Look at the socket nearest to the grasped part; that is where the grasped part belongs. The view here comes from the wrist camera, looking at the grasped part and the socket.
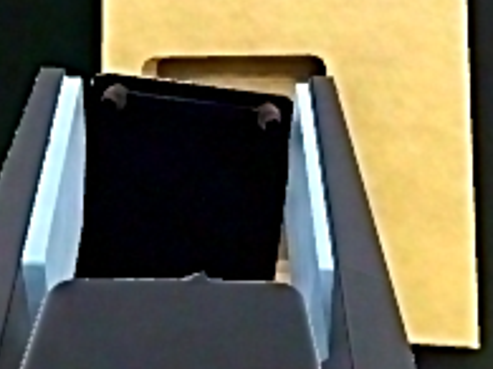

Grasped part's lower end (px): (180, 197)
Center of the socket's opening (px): (232, 161)
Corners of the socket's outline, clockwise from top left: (140, 55), (326, 54), (331, 276), (141, 266)
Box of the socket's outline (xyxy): [140, 54, 331, 276]
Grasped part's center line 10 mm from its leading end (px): (177, 211)
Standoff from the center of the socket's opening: 26 mm
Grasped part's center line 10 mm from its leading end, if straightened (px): (163, 207)
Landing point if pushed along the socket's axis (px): (215, 175)

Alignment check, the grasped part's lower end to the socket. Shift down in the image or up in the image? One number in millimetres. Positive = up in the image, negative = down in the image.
3

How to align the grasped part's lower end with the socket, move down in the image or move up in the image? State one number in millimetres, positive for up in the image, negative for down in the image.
3

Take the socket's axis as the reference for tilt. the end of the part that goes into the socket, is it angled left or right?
left

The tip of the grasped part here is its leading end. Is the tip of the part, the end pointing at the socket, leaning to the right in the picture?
No

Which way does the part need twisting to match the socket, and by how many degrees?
Counterclockwise, 9°

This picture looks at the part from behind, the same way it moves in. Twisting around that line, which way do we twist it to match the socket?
Counterclockwise.

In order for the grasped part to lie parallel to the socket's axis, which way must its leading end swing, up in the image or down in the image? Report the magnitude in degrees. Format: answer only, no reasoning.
4 deg down

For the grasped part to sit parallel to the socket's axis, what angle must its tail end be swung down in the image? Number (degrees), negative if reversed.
-4

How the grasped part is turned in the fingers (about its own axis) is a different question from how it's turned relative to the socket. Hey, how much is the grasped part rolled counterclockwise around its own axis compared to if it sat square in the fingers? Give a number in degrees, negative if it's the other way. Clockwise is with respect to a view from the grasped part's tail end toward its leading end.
-6
